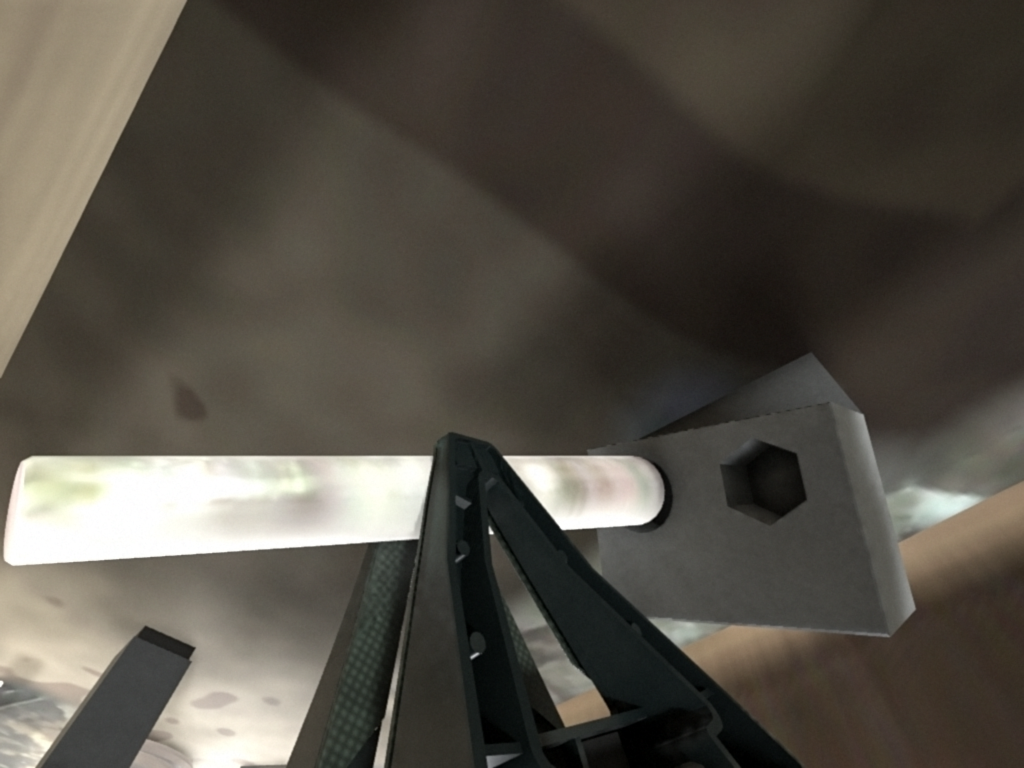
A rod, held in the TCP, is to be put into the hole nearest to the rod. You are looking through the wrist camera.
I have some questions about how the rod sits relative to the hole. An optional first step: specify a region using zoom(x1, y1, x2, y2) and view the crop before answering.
zoom(480, 370, 720, 610)
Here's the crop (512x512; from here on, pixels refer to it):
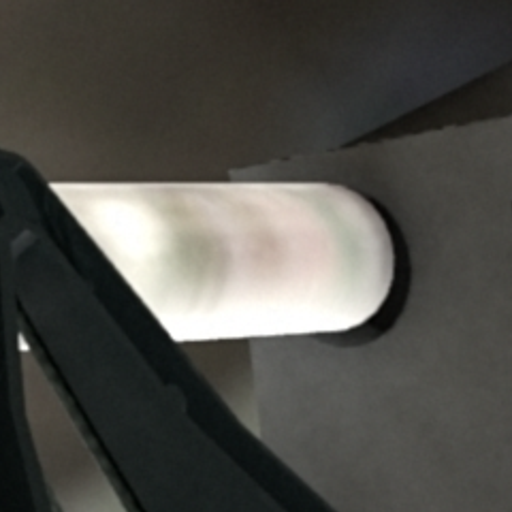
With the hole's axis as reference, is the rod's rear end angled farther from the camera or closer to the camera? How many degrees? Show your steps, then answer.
If it were straight, the rod would be seen about 32° from end-on
It's seen about 28° from end-on
Its rear end leans 32 - 28 = 4° closer to the camera, so its leading end points farther from the camera
=> 4° closer
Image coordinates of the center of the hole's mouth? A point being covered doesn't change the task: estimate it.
(338, 265)
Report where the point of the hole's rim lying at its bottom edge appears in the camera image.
(344, 348)
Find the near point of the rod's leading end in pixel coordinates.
(395, 254)
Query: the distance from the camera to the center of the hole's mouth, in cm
19.0 cm
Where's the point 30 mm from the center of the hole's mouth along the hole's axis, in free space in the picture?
(229, 269)
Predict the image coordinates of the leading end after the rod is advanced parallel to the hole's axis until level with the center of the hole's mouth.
(336, 255)
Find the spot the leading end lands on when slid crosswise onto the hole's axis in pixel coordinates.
(330, 265)
